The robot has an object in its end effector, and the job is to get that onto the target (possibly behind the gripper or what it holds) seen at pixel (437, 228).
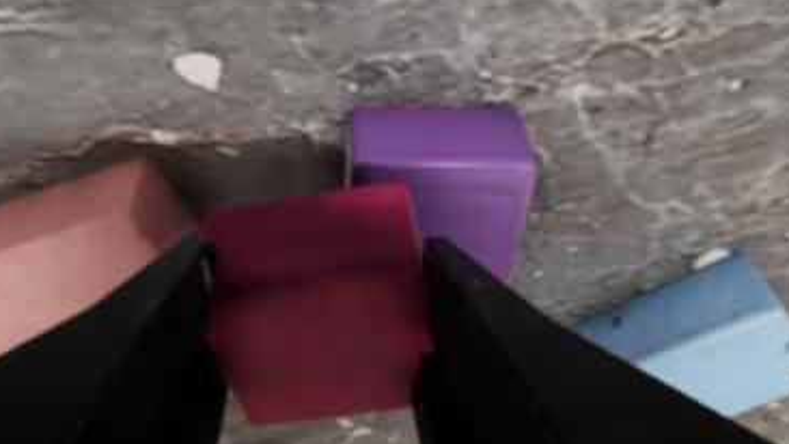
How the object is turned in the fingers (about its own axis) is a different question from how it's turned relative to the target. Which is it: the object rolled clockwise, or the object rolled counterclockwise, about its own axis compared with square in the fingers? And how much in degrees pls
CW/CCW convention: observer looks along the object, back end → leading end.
counterclockwise, 12 degrees
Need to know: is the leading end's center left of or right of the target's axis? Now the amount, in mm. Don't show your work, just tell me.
left, 18.6 mm
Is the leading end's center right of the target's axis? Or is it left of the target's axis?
left
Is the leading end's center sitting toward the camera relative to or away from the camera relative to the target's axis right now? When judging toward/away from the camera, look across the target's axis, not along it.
toward
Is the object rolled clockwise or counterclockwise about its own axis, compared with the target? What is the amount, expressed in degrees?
counterclockwise, 13 degrees
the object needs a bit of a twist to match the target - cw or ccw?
cw
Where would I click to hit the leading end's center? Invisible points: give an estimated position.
[325, 265]
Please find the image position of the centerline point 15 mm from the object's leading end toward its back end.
[325, 353]
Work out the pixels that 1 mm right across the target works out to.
5.9
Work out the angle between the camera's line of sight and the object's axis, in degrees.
48 degrees
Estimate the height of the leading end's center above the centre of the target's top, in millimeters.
10.1 mm
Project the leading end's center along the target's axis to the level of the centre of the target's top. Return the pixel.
[325, 216]
